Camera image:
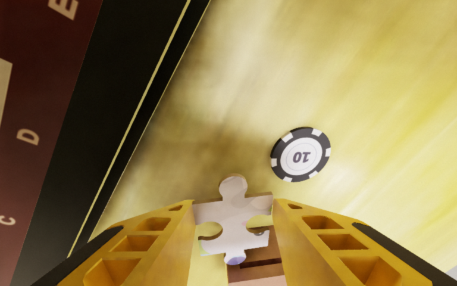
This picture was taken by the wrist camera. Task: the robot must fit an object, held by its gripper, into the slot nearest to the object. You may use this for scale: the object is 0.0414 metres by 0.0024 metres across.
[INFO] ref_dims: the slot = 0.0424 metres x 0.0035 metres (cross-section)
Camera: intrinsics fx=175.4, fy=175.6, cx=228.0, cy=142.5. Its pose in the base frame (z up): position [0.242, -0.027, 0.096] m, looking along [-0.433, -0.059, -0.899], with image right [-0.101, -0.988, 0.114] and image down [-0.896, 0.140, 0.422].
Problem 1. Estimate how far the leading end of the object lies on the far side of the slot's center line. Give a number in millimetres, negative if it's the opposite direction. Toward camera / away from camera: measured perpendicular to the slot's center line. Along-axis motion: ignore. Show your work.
Leading end at (234, 262), slot at (270, 261)
Gap along the axis ≈ 2.8 mm
Pushed straight in, it lands at (235, 265)
Its miss has a component of 9.7 px to the near side
Scale that way ≈ 1.57 px/mm
Offset = 9.7 / 1.57 = 6.2 mm
Answer: -6.2
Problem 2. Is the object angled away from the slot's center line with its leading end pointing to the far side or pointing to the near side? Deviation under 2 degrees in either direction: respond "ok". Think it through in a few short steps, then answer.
Leading end at (234, 262)
50 mm back along its center line: (233, 206)
If it were straight, that would be at (233, 205)
The difference has a component of 1.5 px to the near side
At about 1.44 px/mm, that's 1.5 / 1.44 = 1.0 mm
Its rear end leans asin(1.0 / 50) = 1° that way, so its leading end points to the far side
Answer: ok
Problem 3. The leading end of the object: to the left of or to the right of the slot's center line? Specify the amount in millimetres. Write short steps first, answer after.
Leading end at (234, 262), slot at (270, 261)
Gap along the axis ≈ 2.8 mm
Pushed straight in, it lands at (235, 265)
Its miss has a component of 36.0 px left
Scale that way ≈ 1.54 px/mm
Offset = 36.0 / 1.54 = 23.4 mm
Answer: 23.4 mm left
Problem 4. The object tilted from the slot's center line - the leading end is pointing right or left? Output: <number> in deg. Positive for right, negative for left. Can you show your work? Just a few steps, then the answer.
Leading end at (234, 262)
50 mm back along its center line: (233, 206)
If it were straight, that would be at (233, 205)
The difference has a component of 0.3 px right
At about 1.89 px/mm, that's 0.3 / 1.89 = 0.2 mm
Its rear end leans asin(0.2 / 50) = 0° that way
Answer: 0
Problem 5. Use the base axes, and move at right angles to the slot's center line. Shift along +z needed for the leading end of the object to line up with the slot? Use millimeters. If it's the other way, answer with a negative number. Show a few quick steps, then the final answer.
Move right ≈ 23.3 mm, along [-0.07, -0.96, 0.29]
Move to the far side ≈ 6.2 mm, along [-0.02, -0.28, -0.96]
z: 23.3 × 0.29 + 6.2 × -0.96 = 0.8 mm
Answer: 0.8
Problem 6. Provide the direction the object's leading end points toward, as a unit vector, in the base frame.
[-1.00, 0.07, -0.02]
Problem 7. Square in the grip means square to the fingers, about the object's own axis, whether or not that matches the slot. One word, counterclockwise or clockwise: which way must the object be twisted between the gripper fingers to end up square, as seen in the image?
clockwise
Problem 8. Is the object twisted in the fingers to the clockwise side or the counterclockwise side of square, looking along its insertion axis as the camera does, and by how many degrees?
the counterclockwise side, 7 degrees
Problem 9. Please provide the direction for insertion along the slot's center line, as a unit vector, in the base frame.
[-1.00, 0.07, 0.00]
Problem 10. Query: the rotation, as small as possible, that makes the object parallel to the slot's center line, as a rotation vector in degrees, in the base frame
[0, 1, 0]
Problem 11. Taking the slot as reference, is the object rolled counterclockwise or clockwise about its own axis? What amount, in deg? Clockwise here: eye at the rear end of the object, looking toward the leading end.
1 degree counterclockwise
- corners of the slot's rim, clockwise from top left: (239, 263), (300, 254), (302, 260), (240, 268)
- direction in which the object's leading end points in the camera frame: [0.03, 0.89, 0.45]
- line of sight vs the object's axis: 29 degrees
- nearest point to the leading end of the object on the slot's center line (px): (271, 259)
